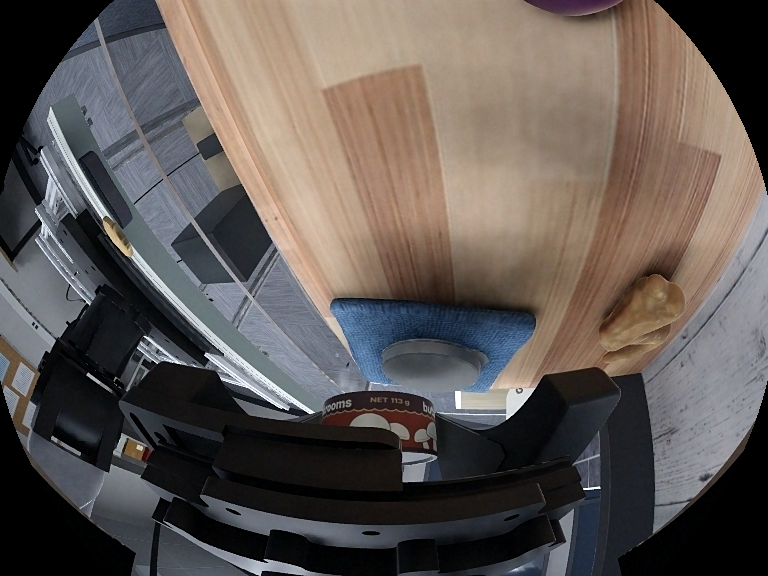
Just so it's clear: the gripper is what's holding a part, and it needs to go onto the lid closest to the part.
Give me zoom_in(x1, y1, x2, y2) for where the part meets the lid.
zoom_in(260, 200, 590, 530)
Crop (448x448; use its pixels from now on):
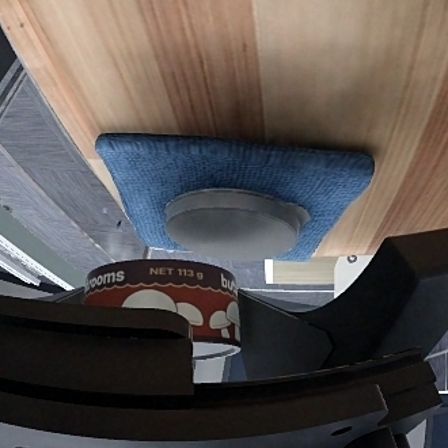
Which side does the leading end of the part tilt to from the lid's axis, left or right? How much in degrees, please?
11° left
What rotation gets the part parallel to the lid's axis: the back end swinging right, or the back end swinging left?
left
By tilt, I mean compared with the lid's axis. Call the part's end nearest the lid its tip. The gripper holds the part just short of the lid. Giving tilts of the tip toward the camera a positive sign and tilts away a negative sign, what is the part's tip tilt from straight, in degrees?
-4°
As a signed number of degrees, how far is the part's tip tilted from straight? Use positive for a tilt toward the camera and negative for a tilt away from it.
-4°
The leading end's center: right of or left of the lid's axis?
left
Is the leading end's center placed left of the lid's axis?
yes
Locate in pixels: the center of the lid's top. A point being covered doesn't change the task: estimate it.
[230, 239]
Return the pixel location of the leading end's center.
[161, 286]
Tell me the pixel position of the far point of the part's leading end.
[163, 305]
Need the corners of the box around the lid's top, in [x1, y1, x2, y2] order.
[164, 208, 298, 261]
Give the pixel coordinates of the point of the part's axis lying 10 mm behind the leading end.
[160, 308]
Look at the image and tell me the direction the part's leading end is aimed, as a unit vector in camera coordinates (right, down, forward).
[0.00, -0.72, 0.70]
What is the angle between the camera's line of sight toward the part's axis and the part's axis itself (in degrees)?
72
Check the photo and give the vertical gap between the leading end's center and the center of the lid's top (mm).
28
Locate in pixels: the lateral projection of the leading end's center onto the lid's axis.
[223, 296]
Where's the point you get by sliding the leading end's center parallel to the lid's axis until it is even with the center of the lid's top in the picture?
[172, 230]
